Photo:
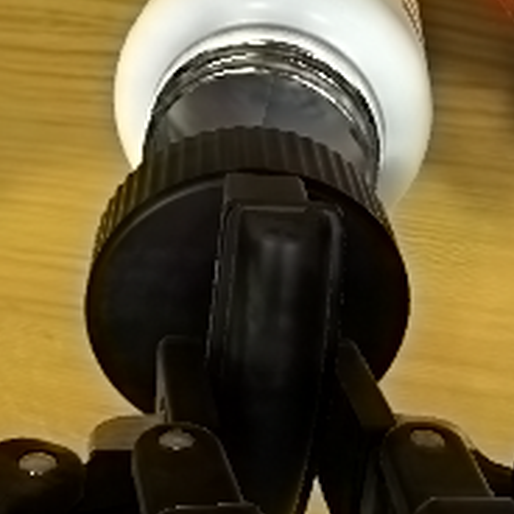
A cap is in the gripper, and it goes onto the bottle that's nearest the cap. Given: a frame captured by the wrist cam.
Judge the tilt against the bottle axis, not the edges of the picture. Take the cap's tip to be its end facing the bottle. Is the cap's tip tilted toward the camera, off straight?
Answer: No.
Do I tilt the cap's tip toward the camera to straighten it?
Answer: Yes.
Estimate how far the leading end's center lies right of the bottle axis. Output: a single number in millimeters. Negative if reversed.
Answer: 2.5
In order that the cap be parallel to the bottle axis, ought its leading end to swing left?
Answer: no
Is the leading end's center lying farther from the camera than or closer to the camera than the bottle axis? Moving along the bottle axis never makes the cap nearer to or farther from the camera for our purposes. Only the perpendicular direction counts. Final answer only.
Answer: farther
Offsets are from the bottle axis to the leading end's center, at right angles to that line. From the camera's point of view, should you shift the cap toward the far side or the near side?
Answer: The near side
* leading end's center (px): [243, 263]
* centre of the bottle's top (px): [255, 177]
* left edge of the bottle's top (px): [140, 147]
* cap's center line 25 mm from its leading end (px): [249, 327]
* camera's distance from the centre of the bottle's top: 23.5 cm
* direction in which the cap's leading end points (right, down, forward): [0.10, -0.54, 0.84]
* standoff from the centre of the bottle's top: 28.7 mm
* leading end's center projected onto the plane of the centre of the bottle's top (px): [259, 201]
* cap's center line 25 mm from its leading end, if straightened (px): [226, 329]
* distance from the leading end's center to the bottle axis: 6.9 mm
